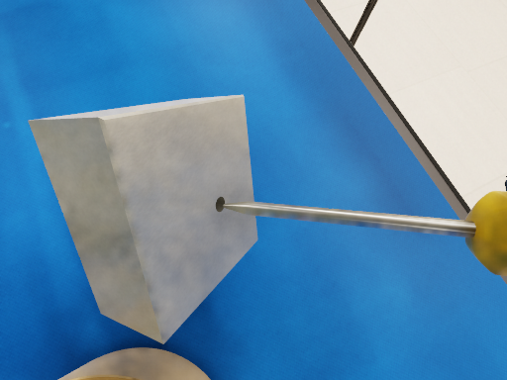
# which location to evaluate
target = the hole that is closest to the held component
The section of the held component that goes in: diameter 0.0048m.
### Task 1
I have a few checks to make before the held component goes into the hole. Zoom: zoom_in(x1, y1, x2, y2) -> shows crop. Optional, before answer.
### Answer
zoom_in(200, 150, 300, 250)
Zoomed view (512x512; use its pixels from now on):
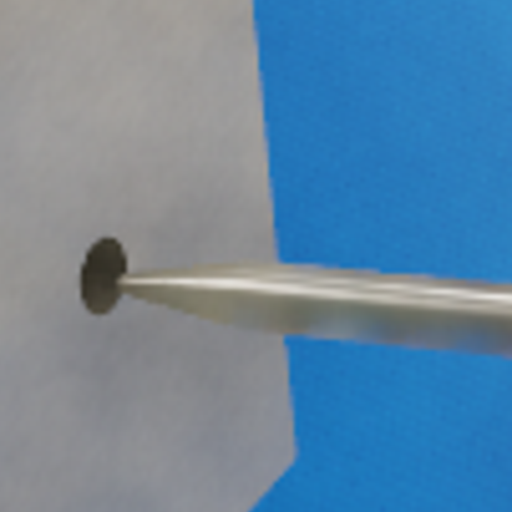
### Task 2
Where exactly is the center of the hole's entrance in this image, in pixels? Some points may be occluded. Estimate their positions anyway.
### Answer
(103, 276)
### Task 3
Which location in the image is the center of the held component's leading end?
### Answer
(122, 283)
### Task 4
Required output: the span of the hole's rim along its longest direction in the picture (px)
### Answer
80
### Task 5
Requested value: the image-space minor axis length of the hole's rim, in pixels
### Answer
45
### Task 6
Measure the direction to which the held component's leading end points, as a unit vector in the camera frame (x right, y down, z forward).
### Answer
[-0.96, -0.08, 0.28]
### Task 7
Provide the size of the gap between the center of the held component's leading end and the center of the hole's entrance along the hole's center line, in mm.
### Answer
1.8
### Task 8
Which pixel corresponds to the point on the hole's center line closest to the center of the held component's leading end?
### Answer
(125, 279)
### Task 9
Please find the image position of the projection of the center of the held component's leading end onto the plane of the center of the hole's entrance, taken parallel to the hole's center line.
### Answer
(101, 280)
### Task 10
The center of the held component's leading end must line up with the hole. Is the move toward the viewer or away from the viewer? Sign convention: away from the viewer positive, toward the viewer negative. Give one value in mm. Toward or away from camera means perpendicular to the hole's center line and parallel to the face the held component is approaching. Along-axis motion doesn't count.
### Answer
0.3
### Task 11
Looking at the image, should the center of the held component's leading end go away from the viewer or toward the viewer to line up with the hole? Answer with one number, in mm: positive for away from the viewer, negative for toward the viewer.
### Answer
0.3
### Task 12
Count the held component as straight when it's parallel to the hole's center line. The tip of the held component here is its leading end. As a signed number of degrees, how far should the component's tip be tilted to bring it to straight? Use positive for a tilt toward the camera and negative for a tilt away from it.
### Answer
-11°
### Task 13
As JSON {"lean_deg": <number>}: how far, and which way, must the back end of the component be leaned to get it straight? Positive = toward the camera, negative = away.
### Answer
{"lean_deg": 11}
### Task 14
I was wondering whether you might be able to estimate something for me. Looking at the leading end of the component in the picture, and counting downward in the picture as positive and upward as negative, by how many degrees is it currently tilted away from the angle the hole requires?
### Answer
+2°
